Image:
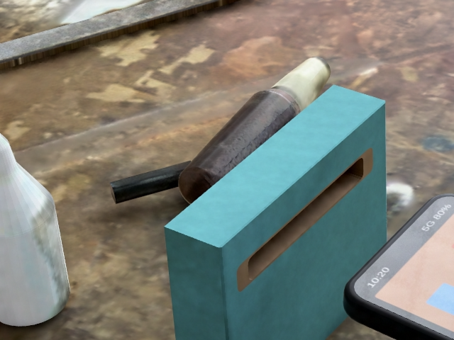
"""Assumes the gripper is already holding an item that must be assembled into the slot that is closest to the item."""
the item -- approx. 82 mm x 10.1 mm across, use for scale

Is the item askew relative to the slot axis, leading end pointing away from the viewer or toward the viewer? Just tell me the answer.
Toward
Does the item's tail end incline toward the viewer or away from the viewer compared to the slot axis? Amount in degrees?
4° away
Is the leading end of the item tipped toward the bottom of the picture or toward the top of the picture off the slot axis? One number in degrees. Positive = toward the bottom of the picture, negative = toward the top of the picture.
-3
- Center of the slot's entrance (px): [308, 216]
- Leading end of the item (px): [388, 246]
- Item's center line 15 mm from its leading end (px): [422, 261]
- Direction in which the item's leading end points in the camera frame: [-0.82, -0.35, 0.45]
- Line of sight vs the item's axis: 69°
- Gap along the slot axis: 37.4 mm
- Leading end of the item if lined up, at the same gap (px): [388, 245]
